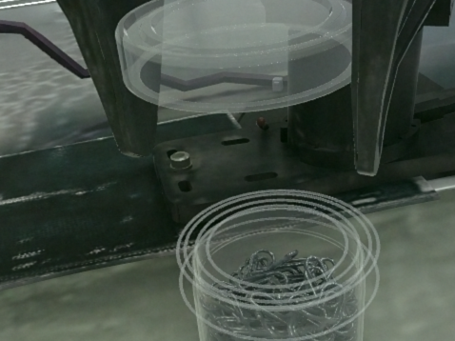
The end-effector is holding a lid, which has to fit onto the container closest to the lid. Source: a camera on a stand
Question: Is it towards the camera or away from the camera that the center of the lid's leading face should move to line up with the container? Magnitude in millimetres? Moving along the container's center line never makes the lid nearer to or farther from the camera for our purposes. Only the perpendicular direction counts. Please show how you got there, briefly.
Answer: Lower end at [244, 62], container at [276, 240]
Gap along the axis ≈ 55.9 mm
Pushed straight on, it lands at [256, 249]
Its miss has a component of 8.2 px towards the camera
Scale that way ≈ 1.99 px/mm
Offset = 8.2 / 1.99 = 4.1 mm
Answer: 4.1 mm away

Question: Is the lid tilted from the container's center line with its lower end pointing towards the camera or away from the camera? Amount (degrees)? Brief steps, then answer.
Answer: Lower end at [244, 62]
10 mm back along its center line: [241, 21]
If it were straight, that would be at [241, 21]
The difference has a component of 0.1 px towards the camera
At about 1.27 px/mm, that's 0.1 / 1.27 = 0.1 mm
Its upper end leans asin(0.1 / 10) = 1° that way, so its lower end points away from the camera
Answer: 1° away
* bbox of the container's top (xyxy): [194, 197, 360, 293]
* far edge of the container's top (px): [272, 197]
